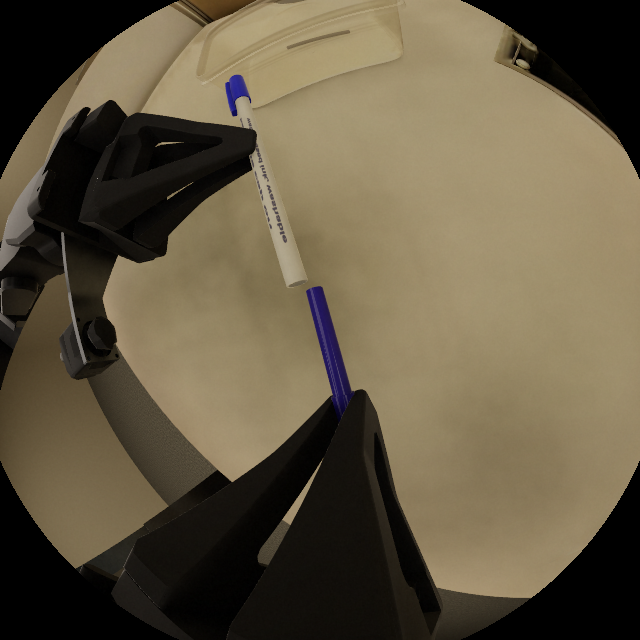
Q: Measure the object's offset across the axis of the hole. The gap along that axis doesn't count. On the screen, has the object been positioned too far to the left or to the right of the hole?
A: It has been positioned too far to the right.
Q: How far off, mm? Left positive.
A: -5.1 mm
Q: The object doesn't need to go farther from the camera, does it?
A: Yes, it does.
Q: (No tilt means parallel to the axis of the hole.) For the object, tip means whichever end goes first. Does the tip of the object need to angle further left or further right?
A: Further left
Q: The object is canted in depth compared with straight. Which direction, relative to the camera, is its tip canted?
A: Away from the camera
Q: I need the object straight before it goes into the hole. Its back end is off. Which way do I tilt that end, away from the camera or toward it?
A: Away from the camera.
